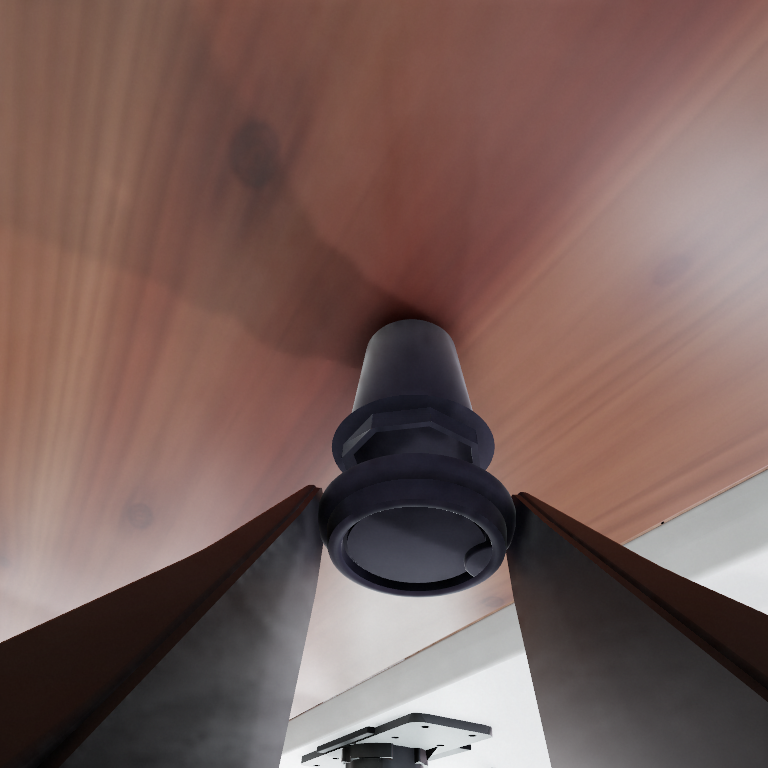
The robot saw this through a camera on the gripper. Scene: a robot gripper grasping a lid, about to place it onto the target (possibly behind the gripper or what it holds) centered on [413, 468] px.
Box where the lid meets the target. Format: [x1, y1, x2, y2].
[290, 340, 560, 610]
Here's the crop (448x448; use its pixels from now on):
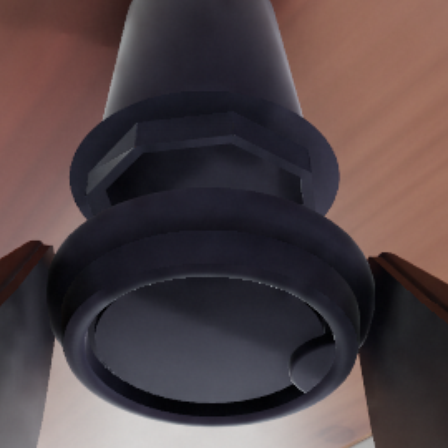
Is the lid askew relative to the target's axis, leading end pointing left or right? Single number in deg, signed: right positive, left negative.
0.3
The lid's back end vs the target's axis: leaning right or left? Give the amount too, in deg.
0.3 degrees left
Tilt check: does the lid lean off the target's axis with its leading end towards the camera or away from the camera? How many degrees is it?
3.9 degrees away
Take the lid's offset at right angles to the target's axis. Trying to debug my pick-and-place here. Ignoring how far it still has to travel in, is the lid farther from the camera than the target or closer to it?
Closer
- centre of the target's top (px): (205, 213)
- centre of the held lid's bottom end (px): (208, 297)
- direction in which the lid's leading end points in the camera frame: [0.04, -0.63, 0.78]
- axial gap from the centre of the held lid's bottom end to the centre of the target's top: 14.8 mm
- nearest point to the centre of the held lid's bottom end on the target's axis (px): (207, 317)
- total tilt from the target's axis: 3.9 degrees
